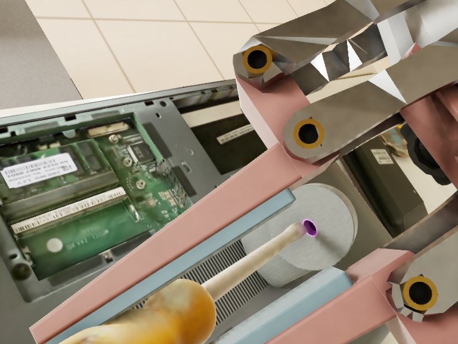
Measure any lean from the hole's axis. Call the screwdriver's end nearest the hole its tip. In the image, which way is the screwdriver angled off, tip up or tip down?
Tip up
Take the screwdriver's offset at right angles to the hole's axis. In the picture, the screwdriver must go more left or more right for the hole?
More right
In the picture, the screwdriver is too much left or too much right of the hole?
Too much left
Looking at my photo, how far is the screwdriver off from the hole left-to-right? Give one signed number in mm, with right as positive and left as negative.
-3 mm
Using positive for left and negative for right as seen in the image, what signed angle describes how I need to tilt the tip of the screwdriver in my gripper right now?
3°
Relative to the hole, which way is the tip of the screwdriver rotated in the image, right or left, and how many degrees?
Right, 3 degrees
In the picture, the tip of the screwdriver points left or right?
right
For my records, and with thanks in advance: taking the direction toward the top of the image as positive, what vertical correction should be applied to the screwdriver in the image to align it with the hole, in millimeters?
-1 mm
